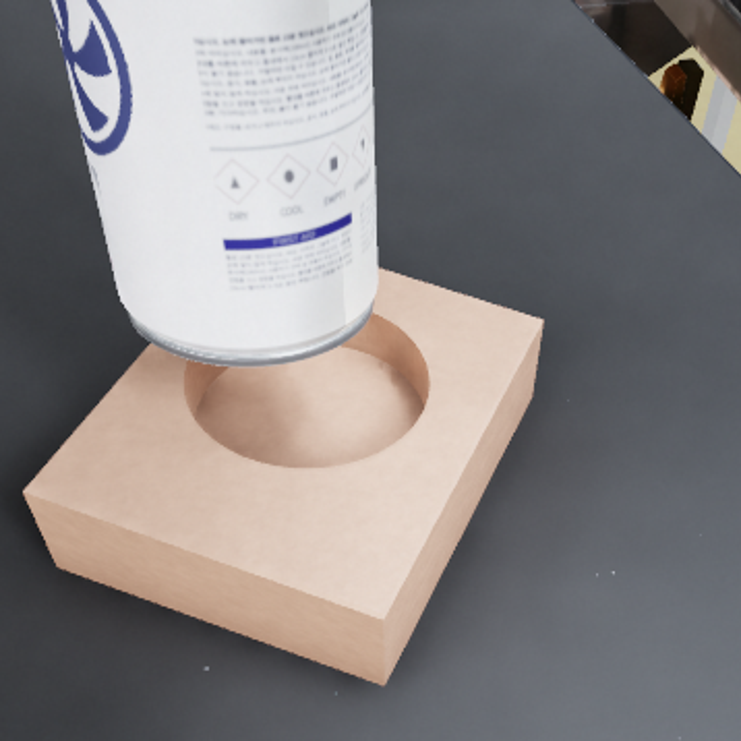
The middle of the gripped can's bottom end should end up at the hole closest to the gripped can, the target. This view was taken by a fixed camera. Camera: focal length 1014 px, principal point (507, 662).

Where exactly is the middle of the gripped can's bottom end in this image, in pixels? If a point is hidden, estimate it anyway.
(253, 301)

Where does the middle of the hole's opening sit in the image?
(308, 378)

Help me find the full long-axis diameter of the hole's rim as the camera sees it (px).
246

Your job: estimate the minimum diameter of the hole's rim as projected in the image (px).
168

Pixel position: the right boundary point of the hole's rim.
(428, 370)

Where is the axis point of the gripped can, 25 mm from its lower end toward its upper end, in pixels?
(240, 198)

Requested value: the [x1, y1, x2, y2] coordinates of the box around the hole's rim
[183, 299, 429, 467]

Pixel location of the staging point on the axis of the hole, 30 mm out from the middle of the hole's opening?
(300, 284)

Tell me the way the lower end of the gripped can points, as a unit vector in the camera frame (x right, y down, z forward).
[-0.07, 0.66, 0.75]

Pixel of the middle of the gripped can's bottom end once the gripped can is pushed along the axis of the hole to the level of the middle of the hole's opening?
(266, 391)

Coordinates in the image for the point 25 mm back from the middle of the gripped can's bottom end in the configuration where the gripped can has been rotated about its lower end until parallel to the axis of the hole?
(240, 207)

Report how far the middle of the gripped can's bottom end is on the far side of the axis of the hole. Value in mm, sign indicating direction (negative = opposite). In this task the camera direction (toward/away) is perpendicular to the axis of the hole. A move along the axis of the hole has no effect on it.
-4.1

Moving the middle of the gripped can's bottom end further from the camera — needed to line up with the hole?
Yes

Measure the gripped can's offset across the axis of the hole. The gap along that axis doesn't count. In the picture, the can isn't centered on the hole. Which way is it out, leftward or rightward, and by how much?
Leftward, 11.6 mm

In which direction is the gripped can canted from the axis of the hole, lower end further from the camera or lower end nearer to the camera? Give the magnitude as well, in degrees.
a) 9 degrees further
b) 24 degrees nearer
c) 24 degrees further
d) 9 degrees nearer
d

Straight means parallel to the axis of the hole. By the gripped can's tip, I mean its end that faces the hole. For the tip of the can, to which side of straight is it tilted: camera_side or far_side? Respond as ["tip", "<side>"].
["tip", "camera_side"]

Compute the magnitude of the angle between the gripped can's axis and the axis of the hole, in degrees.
9
